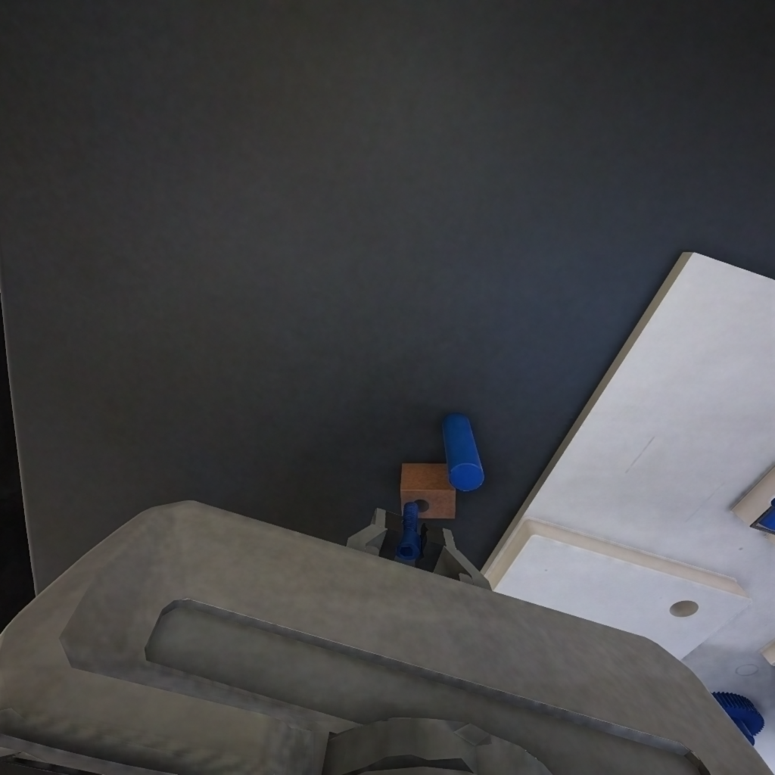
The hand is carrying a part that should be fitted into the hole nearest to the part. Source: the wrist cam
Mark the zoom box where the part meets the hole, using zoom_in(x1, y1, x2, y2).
zoom_in(360, 460, 460, 560)
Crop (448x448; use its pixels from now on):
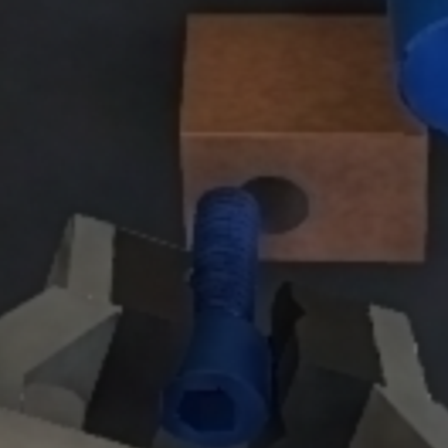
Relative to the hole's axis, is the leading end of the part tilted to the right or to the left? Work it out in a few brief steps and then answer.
Leading end at (228, 210)
20 mm back along its center line: (219, 346)
If it were straight, that would be at (224, 339)
The difference has a component of 5.2 px to the left
At about 8.8 px/mm, that's 5.2 / 8.8 = 0.6 mm
Its tail end leans asin(0.6 / 20) = 2° that way, so its leading end points to the right
Answer: Right
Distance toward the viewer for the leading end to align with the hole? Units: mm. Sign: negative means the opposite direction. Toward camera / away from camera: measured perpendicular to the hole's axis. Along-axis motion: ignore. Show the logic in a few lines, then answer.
Leading end at (228, 210), hole at (270, 205)
Gap along the axis ≈ 6.8 mm
Pushed straight in, it lands at (229, 172)
Its miss has a component of 31.8 px toward the viewer
Scale that way ≈ 5.93 px/mm
Offset = 31.8 / 5.93 = 5.4 mm
Answer: -5.4
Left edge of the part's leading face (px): (195, 207)
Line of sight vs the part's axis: 48°
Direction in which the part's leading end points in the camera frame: [0.11, -0.46, 0.88]
